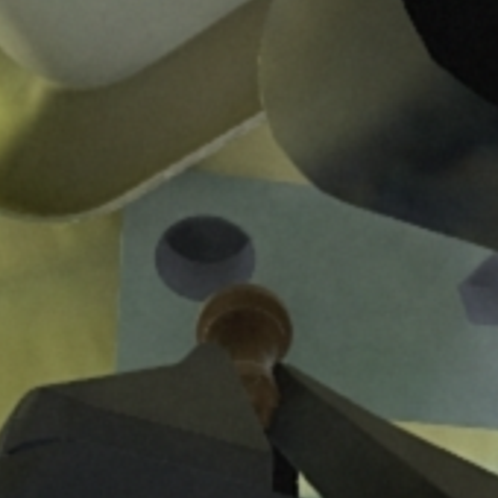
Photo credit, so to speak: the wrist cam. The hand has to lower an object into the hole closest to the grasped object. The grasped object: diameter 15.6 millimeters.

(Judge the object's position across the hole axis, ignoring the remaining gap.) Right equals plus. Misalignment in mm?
7.0 mm
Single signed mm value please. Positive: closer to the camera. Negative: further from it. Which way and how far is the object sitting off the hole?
9.3
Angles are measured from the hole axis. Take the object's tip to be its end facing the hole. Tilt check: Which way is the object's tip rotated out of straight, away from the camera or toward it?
The tip is rotated 8° away from the camera.
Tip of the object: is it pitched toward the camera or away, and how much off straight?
Away, 8°
